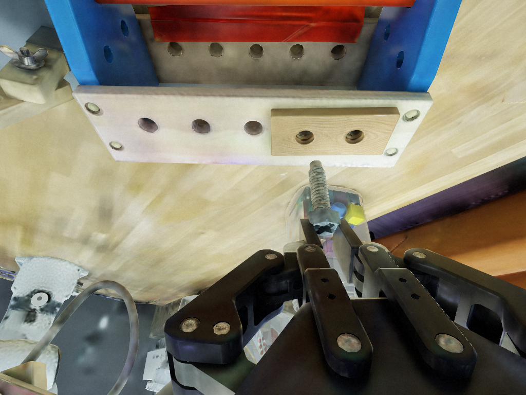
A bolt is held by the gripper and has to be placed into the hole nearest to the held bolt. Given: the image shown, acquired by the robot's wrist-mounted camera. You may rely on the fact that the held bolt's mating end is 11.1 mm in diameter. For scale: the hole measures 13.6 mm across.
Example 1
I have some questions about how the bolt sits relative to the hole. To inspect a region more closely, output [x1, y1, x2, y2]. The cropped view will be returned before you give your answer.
[250, 120, 360, 230]
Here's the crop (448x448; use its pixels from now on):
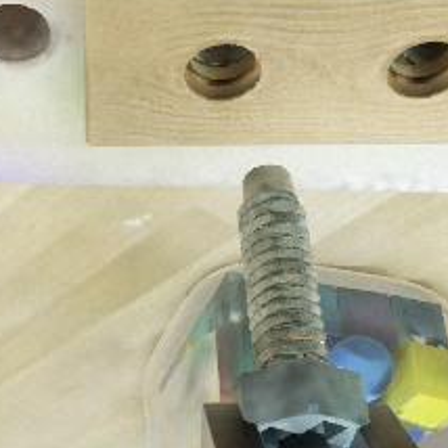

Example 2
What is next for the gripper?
Shift the bolt 6 mm left and 3 mm towards the camera. Then guide it straight in.
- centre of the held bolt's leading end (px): (266, 178)
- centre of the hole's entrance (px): (222, 73)
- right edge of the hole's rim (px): (260, 68)
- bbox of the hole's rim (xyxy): [185, 45, 260, 100]
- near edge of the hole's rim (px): (219, 45)
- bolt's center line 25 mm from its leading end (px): (282, 298)
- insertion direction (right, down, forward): [0.02, -0.83, 0.56]
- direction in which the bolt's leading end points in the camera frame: [0.00, -0.84, 0.55]
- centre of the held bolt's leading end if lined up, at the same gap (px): (231, 170)
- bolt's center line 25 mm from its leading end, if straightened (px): (279, 297)
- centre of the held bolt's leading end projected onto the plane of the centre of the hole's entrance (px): (255, 81)
